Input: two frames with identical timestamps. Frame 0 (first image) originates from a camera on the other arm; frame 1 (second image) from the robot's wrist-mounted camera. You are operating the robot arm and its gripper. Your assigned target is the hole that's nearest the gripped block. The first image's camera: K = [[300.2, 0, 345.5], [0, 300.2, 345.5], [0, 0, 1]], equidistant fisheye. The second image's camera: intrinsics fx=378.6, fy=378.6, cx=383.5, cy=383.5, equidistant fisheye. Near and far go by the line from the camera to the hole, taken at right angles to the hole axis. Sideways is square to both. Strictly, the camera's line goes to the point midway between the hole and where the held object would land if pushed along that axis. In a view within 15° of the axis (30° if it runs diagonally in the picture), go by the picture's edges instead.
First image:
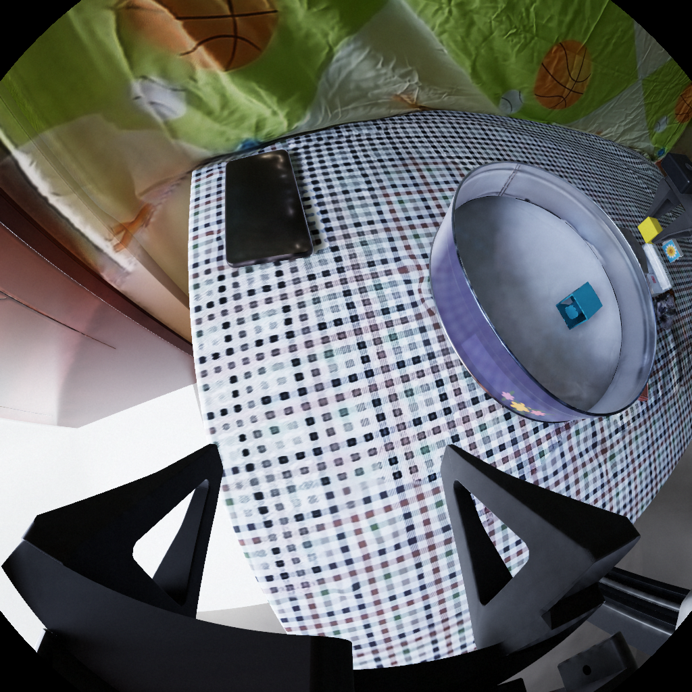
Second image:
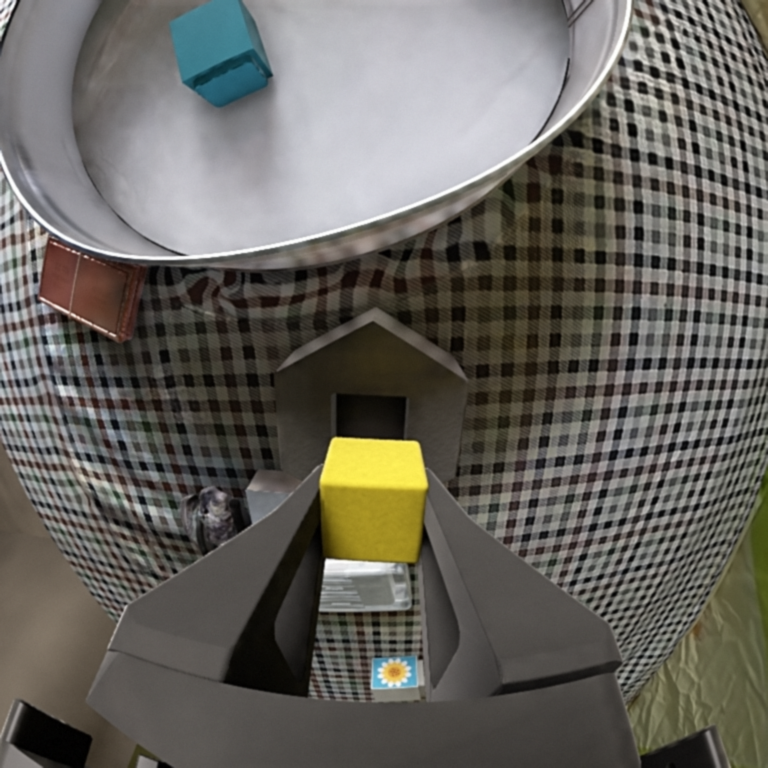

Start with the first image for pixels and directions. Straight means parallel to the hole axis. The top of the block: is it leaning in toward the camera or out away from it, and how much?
In toward the camera, 3 degrees

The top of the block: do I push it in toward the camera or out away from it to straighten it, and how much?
Out away from the camera, 3 degrees

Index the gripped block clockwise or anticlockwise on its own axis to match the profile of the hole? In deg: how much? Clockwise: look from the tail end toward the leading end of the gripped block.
0°

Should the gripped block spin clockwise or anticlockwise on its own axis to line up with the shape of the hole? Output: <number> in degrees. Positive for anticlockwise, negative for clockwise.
0

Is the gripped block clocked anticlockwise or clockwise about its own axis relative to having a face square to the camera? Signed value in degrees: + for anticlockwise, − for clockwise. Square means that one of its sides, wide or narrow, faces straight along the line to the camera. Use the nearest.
-20
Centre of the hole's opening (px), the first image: (632, 248)
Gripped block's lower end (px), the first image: (645, 235)
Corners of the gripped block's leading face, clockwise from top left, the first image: (636, 226), (645, 228), (654, 244), (645, 243)
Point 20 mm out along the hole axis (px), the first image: (641, 242)
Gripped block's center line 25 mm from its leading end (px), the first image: (656, 226)
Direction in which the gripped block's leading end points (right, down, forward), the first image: [0.02, 0.27, 0.96]
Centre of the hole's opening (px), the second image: (369, 430)
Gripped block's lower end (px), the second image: (374, 476)
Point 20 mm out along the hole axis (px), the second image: (366, 455)
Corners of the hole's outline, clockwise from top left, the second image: (330, 393), (409, 396), (404, 464), (331, 460)
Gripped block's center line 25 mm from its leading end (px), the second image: (371, 522)
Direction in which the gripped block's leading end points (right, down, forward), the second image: [0.01, -0.28, 0.96]
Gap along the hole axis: 32.7 mm
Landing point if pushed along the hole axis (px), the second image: (376, 430)
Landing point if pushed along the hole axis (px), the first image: (631, 247)

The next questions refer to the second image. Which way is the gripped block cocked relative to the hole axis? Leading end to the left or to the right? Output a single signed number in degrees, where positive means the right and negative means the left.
0
